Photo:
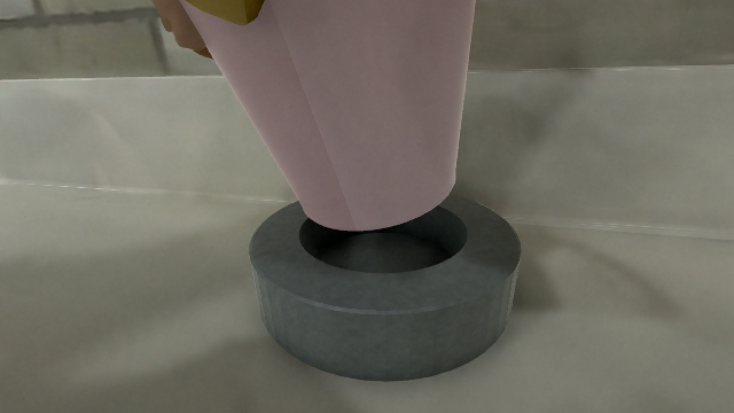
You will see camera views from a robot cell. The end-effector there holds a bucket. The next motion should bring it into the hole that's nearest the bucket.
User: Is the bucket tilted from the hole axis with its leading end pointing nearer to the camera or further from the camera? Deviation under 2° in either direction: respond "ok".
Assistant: Further
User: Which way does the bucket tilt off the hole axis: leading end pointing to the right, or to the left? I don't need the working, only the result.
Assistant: Right
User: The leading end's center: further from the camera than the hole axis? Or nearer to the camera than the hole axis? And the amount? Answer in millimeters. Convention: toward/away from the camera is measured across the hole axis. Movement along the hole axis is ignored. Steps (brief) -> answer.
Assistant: Leading end at [376, 184], hole at [382, 226]
Gap along the axis ≈ 20.0 mm
Pushed straight in, it lands at [377, 224]
Its miss has a component of 2.2 px further from the camera
Scale that way ≈ 0.92 px/mm
Offset = 2.2 / 0.92 = 2.4 mm
Final answer: 2.4 mm further
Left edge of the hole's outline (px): [300, 227]
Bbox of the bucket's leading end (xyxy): [303, 151, 455, 231]
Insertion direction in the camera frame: [0.03, 0.92, 0.39]
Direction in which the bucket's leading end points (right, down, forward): [0.20, 0.83, 0.52]
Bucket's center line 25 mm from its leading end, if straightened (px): [375, 129]
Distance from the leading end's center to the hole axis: 3.3 mm
